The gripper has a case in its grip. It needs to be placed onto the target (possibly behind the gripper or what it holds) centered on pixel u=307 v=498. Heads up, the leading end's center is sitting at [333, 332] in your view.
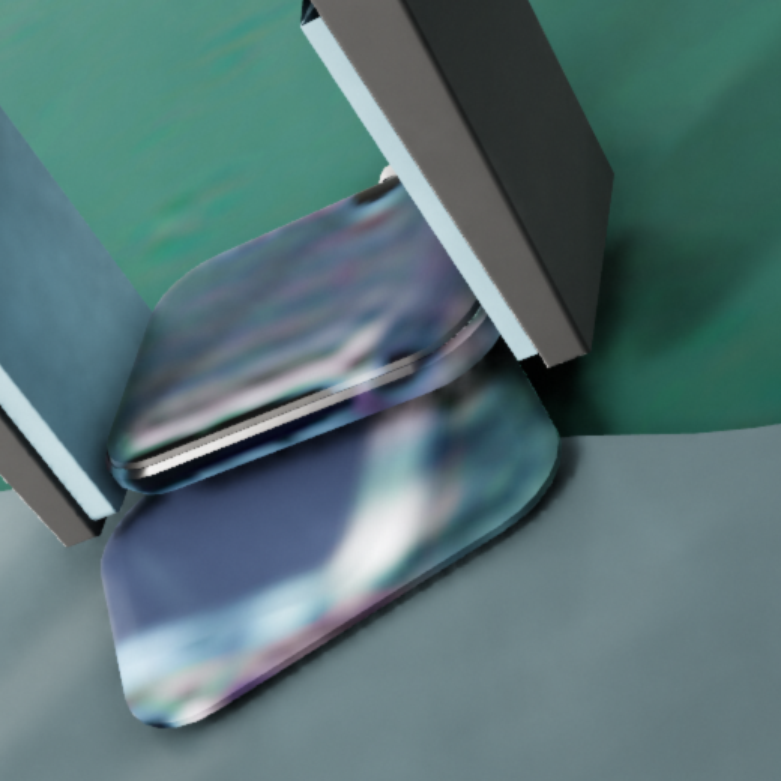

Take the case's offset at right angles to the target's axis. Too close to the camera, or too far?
Too far.
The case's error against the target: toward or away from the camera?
Away
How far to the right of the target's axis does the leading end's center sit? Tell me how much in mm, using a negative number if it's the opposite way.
11.7
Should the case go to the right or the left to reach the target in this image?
The left
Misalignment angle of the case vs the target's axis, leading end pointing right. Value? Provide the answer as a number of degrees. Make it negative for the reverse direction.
-1
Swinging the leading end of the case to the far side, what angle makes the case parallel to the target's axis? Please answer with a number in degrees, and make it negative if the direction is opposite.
2
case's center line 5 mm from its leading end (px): [307, 296]
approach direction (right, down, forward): [0.56, 0.68, 0.48]
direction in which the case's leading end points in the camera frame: [0.56, 0.70, 0.45]
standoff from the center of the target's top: 2.1 mm
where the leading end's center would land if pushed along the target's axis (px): [344, 347]
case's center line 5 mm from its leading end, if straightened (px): [307, 297]
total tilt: 2°
